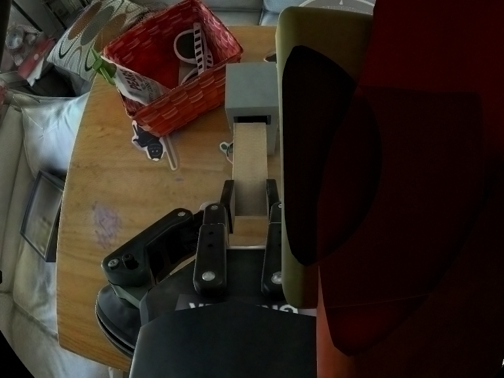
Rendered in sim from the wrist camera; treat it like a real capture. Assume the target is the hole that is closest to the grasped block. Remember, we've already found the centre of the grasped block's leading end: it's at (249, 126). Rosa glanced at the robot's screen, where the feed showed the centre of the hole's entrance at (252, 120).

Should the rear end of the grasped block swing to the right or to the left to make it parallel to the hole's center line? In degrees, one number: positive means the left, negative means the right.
-1
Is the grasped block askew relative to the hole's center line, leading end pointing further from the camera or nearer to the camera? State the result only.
Further
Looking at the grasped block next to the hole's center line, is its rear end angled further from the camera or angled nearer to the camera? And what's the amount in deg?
Nearer, 4 deg
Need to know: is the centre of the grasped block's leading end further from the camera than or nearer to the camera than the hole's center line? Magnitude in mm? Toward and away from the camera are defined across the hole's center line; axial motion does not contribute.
Nearer, 6.2 mm
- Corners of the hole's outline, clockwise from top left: (236, 117), (268, 115), (267, 124), (238, 125)
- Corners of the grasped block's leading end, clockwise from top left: (233, 122), (265, 122), (265, 131), (235, 131)
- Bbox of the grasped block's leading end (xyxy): [233, 122, 265, 131]
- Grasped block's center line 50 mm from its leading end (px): (250, 185)
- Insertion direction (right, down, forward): [-0.03, -0.97, 0.23]
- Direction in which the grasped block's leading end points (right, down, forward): [-0.01, -0.95, 0.30]
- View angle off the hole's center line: 61 deg
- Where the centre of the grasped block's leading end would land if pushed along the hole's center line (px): (249, 117)
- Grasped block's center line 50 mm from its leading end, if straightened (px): (251, 186)
